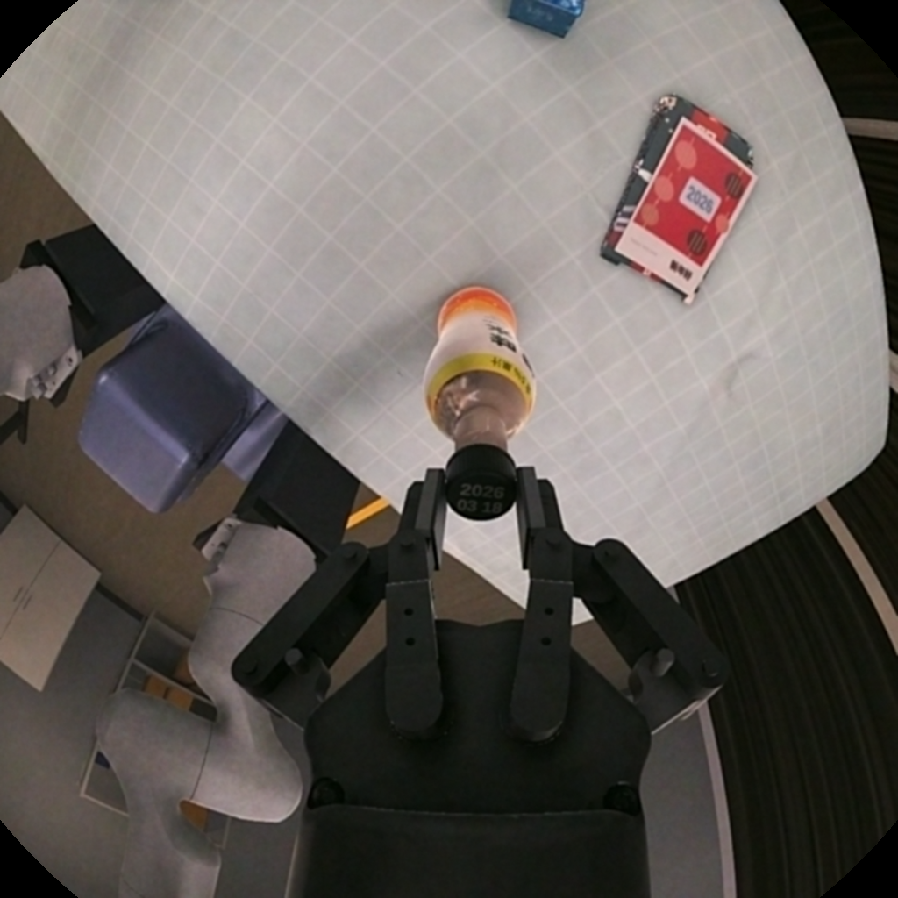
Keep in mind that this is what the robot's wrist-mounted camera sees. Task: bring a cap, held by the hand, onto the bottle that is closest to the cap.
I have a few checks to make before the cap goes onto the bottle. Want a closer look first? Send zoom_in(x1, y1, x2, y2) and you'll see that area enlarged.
zoom_in(430, 380, 560, 510)
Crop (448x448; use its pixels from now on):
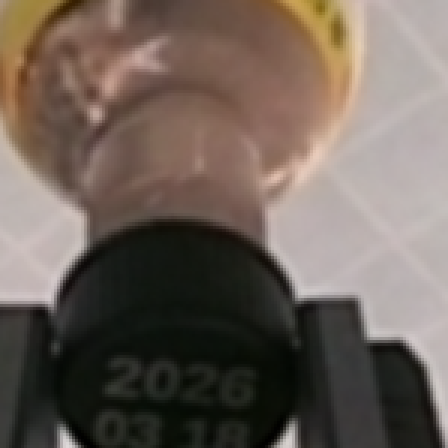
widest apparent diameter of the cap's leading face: 244 px
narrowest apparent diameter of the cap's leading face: 187 px

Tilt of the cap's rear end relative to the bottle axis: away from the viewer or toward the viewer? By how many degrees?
1 degree toward

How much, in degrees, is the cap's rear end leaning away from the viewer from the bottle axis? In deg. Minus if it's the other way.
-1
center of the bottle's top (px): (176, 245)
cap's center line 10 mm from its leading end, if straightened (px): (176, 369)
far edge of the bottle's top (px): (177, 315)
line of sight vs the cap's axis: 40 degrees
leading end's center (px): (175, 315)
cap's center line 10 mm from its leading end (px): (175, 369)

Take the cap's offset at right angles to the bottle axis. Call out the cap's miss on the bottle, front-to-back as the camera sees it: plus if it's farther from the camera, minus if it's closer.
-3 mm

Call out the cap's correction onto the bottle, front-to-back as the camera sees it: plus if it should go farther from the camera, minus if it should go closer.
+3 mm
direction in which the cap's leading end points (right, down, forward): [0.06, -0.60, 0.80]
